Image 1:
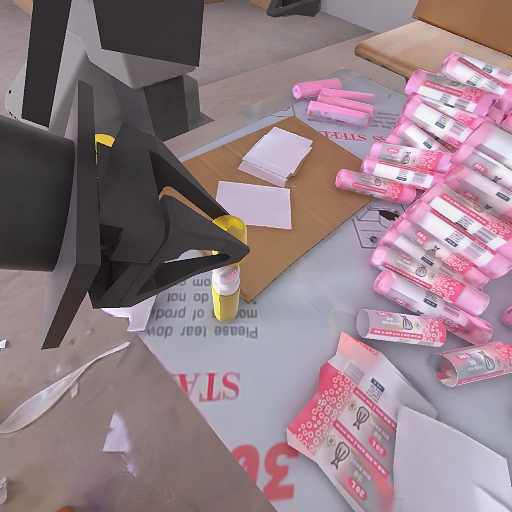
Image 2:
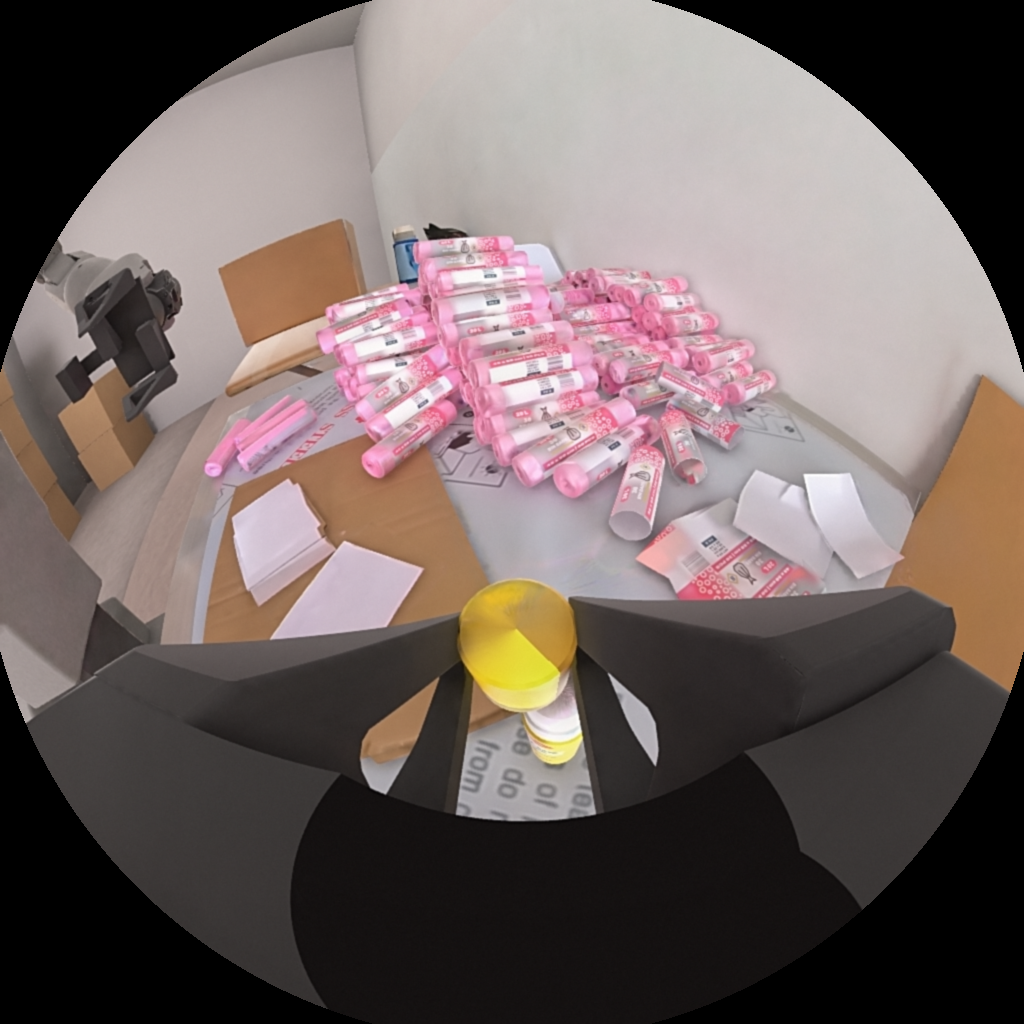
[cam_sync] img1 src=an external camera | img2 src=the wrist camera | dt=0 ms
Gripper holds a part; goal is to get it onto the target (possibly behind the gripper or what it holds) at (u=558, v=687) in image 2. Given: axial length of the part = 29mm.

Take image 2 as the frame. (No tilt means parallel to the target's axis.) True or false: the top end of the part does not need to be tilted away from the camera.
False
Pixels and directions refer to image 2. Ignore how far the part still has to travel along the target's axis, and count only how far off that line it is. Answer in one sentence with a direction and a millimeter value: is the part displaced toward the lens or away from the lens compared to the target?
It is displaced 5.8 mm away from the lens.
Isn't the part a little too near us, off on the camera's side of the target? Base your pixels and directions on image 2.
No
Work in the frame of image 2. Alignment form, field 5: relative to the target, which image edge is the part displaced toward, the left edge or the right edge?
Left edge
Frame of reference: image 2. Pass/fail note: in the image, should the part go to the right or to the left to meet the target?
To the right
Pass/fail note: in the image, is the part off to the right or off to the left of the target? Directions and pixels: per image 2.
Off to the left
